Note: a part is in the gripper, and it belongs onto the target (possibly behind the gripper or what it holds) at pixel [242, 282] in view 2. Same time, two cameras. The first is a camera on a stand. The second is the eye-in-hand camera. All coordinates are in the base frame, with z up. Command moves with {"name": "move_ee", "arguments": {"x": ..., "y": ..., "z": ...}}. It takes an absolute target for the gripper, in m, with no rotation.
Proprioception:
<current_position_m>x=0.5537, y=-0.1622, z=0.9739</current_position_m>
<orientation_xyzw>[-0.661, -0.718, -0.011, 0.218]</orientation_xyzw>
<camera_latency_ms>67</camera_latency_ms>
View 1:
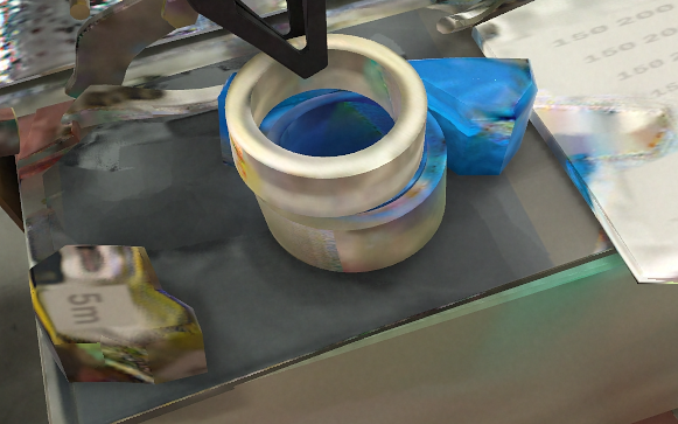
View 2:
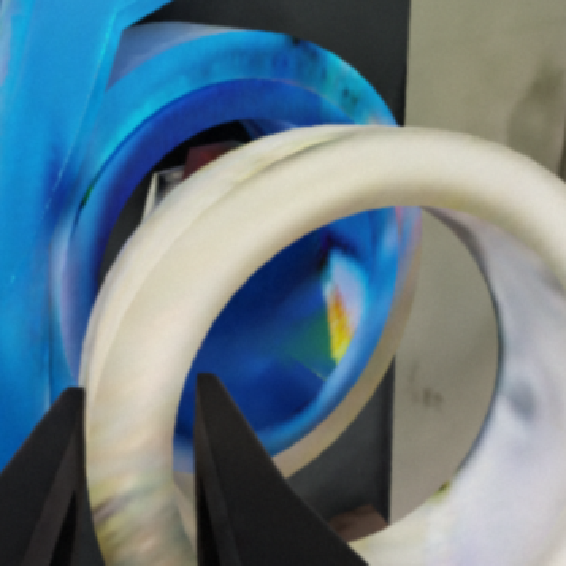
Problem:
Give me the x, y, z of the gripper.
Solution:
x=0.5537, y=-0.1622, z=0.9739

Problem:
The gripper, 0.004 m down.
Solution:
{"name": "move_ee", "arguments": {"x": 0.5537, "y": -0.1622, "z": 0.9699}}

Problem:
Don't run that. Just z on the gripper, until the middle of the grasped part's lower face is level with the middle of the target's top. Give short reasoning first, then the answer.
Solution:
Now at x=0.5537, y=-0.1622, z=0.9739
Move by x=0.0000, y=0.0000, z=-0.0235
x: 0.5537 + 0.0000 = 0.5537
y: -0.1622 + 0.0000 = -0.1622
z: 0.9739 - 0.0235 = 0.9504
So: {"name": "move_ee", "arguments": {"x": 0.5537, "y": -0.1622, "z": 0.9504}}
